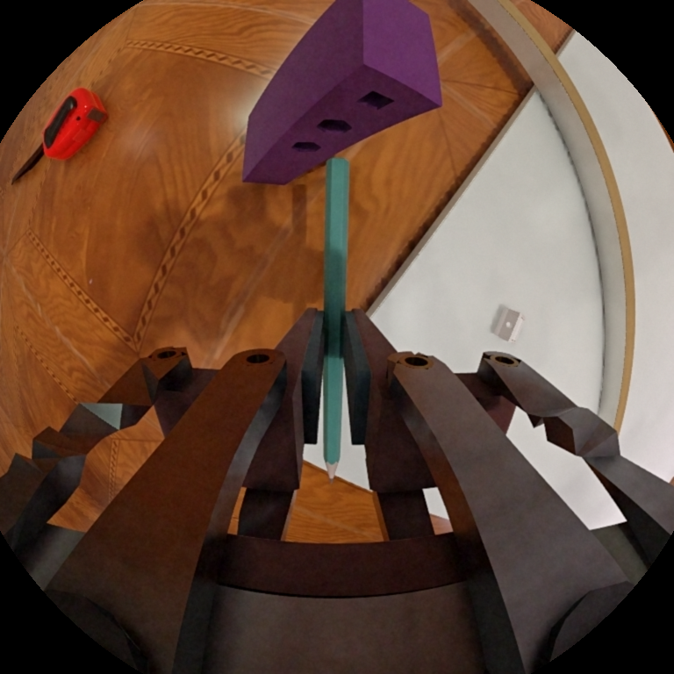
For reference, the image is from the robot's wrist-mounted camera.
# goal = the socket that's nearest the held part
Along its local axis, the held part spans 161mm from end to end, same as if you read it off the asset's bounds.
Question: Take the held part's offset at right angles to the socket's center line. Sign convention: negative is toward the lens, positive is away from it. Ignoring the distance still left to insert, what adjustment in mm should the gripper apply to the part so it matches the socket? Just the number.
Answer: -5.9

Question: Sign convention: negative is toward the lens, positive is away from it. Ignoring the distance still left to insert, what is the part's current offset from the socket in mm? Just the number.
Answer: 5.9

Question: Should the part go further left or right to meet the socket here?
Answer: left

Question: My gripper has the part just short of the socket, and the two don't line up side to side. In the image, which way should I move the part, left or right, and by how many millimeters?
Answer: Left, 1.9 mm

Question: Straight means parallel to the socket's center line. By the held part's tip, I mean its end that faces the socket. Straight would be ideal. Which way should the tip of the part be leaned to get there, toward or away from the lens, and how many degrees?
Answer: Away from the lens, 2°

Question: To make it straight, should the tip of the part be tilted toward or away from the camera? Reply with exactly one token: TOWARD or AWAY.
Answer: AWAY
